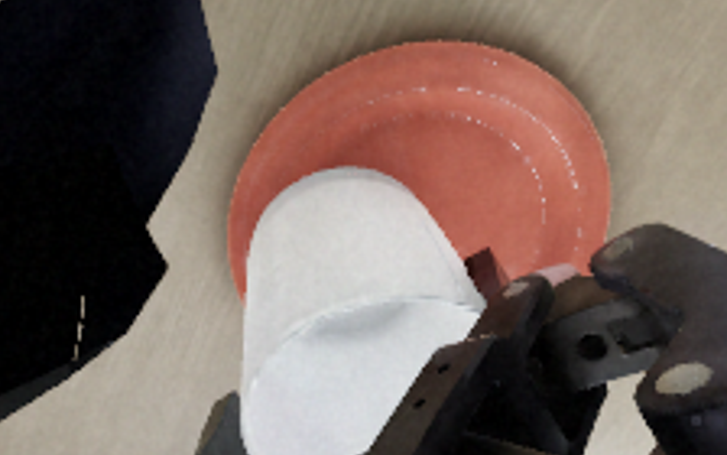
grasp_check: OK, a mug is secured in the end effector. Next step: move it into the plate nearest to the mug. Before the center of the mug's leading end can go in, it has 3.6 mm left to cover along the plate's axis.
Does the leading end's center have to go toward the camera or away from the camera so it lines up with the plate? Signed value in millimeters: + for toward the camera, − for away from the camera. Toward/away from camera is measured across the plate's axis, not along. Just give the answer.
-11.0
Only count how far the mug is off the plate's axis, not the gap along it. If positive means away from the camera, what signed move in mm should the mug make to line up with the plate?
+11.0 mm
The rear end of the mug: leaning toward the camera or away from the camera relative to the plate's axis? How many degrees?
Away, 1 degree
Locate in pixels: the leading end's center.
[340, 254]
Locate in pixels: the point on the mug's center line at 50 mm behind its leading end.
[361, 338]
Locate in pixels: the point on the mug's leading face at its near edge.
[312, 172]
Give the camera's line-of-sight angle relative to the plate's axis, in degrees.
31 degrees
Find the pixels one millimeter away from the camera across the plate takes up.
2.4
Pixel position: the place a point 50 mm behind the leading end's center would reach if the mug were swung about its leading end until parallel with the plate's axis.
[357, 337]
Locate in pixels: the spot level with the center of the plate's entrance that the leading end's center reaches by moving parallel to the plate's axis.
[339, 249]
